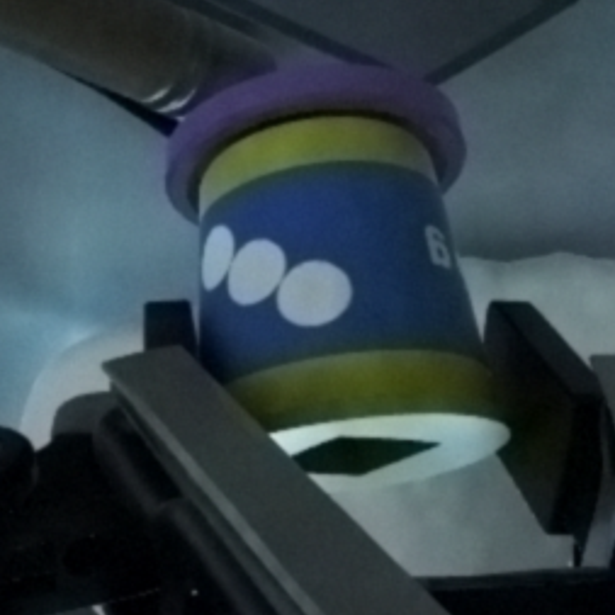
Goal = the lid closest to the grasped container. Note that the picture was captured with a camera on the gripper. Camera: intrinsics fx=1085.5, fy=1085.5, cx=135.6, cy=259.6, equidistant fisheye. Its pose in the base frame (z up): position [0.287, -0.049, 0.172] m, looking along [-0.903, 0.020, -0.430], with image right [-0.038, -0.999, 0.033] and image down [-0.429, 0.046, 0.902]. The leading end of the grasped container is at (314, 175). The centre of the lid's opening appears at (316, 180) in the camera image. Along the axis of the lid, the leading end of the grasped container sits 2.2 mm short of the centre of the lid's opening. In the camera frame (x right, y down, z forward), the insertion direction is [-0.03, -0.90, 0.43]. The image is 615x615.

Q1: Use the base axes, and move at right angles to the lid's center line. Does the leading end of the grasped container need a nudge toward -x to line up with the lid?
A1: yes

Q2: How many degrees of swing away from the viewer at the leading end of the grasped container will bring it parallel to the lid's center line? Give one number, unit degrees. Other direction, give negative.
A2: +1

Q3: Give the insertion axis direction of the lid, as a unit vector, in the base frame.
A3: [0.00, 0.00, -1.00]

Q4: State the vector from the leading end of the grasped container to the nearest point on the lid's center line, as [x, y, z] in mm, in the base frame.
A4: [-5.6, -1.2, 0.0]

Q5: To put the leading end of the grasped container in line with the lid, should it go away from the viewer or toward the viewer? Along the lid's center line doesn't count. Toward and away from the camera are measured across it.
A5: away

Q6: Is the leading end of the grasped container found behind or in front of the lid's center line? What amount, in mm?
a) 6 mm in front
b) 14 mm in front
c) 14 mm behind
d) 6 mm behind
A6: a

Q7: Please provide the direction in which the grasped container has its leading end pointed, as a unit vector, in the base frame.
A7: [0.02, 0.01, -1.00]

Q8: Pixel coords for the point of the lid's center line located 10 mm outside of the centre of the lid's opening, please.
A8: (323, 233)

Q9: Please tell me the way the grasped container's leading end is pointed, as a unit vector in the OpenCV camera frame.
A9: [-0.05, -0.91, 0.41]

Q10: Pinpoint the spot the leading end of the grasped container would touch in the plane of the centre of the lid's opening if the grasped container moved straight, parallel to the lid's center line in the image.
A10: (313, 163)

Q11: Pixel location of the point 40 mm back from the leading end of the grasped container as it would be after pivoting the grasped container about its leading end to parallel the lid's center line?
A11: (341, 411)
